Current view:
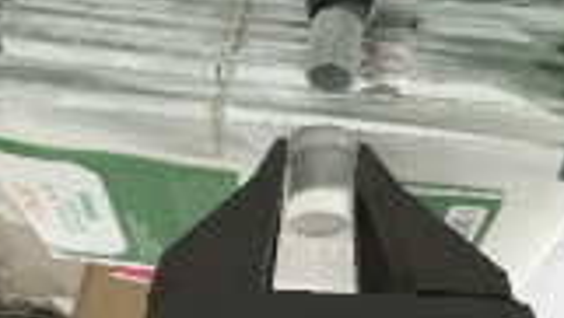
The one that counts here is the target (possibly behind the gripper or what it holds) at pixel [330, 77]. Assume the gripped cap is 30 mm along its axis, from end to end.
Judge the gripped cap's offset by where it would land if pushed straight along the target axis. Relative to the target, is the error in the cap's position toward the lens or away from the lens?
Away from the lens

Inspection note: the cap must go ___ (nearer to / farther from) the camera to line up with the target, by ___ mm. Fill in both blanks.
Nearer to, 9.6 mm

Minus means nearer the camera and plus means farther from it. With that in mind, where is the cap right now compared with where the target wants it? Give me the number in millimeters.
+9.6 mm
